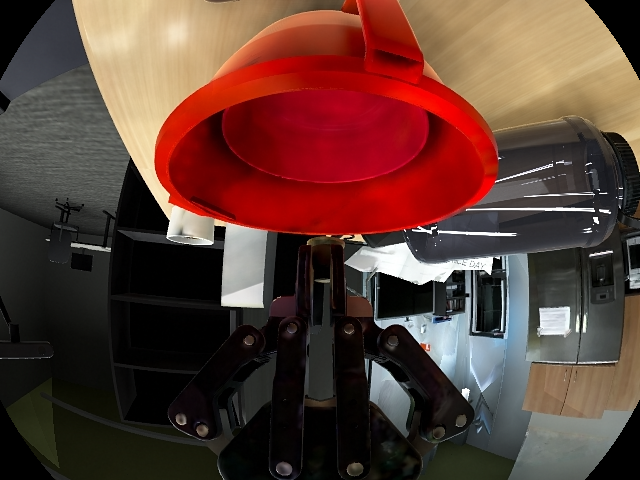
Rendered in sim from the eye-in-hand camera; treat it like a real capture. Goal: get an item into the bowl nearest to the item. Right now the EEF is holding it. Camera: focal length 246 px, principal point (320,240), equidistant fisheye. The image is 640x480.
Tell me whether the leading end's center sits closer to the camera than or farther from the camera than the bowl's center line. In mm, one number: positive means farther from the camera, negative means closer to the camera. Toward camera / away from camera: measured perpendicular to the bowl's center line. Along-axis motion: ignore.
30.6

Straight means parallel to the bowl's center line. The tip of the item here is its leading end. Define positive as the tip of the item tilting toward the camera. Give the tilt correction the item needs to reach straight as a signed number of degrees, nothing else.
10.7

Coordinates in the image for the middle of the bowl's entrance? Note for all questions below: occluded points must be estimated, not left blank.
(325,201)

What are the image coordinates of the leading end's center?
(325,243)

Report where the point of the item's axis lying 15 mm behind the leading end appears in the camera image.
(325,269)

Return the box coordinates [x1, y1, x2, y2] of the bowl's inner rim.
[169, 91, 483, 233]

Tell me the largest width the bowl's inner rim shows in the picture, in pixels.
314

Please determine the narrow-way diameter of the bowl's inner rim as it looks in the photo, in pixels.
141

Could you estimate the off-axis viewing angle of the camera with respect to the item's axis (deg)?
69.3

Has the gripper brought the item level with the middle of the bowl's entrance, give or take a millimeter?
no

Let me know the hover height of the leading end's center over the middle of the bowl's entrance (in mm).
13.8

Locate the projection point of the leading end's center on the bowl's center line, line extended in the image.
(325,231)

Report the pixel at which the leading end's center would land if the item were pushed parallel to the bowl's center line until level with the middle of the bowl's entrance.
(326,219)
